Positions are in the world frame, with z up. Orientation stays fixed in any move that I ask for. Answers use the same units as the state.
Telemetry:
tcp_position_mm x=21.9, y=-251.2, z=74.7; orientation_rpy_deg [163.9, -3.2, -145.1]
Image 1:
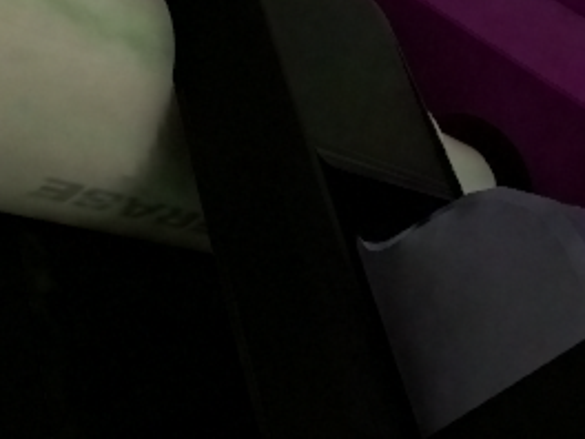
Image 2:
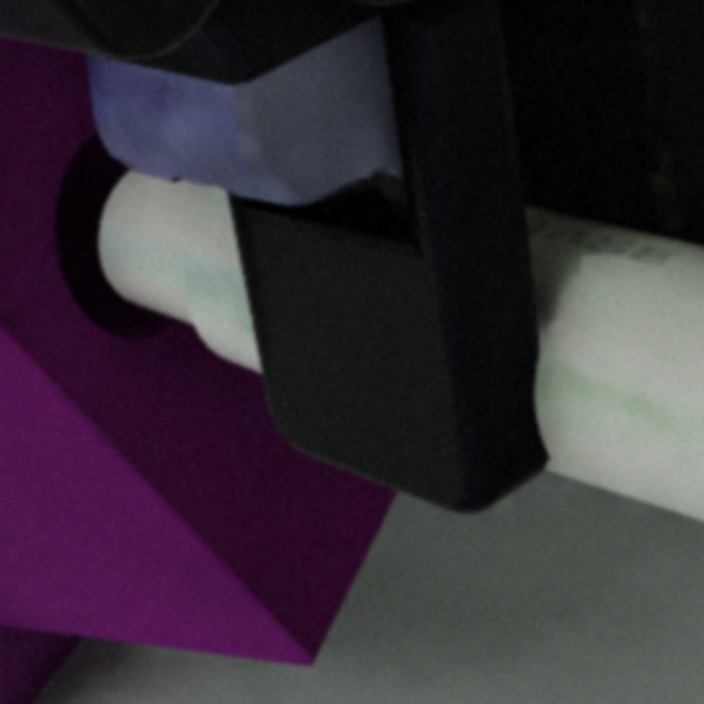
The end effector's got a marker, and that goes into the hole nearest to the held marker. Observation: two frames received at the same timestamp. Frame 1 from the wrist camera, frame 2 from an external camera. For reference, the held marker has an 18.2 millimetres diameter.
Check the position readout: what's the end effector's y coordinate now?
-251.2

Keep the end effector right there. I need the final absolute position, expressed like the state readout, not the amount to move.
x=21.9, y=-251.2, z=74.7
